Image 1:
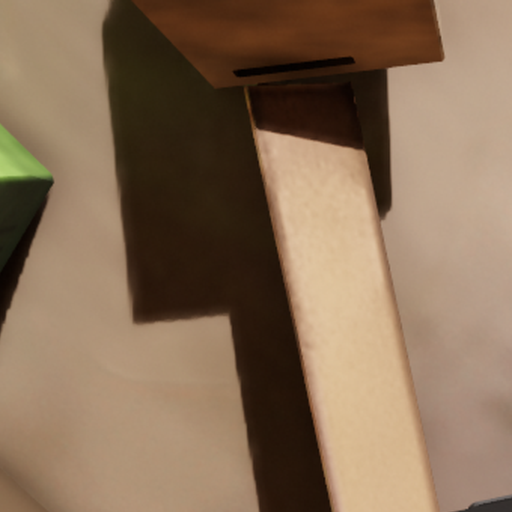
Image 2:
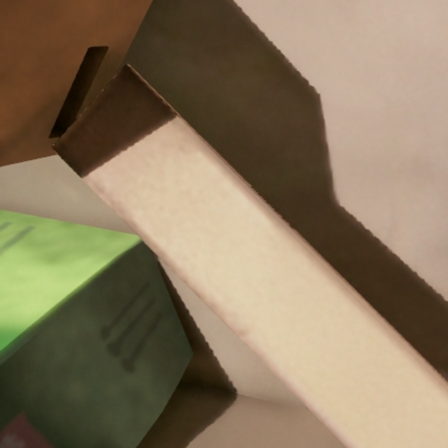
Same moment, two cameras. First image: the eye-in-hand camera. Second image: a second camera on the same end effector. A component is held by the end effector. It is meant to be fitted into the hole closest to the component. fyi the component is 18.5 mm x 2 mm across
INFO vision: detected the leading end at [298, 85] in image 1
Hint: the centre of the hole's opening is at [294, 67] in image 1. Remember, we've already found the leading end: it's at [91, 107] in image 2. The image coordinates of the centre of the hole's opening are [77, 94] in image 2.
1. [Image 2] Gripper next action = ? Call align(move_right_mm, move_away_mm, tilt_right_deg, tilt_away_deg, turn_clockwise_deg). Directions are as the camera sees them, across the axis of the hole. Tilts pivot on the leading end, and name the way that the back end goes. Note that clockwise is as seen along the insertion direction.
align(-0.3, 0.2, -3, 4, -29)
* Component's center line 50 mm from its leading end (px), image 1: [359, 376]
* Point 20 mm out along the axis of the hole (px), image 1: [308, 185]
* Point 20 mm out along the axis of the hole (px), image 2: [158, 187]
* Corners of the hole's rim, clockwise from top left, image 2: [88, 46], [109, 45], [67, 135], [47, 139]
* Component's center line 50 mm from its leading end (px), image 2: [308, 324]
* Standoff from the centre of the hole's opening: 3.1 mm
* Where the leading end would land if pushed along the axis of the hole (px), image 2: [78, 92]
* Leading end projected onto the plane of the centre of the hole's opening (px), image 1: [296, 66]
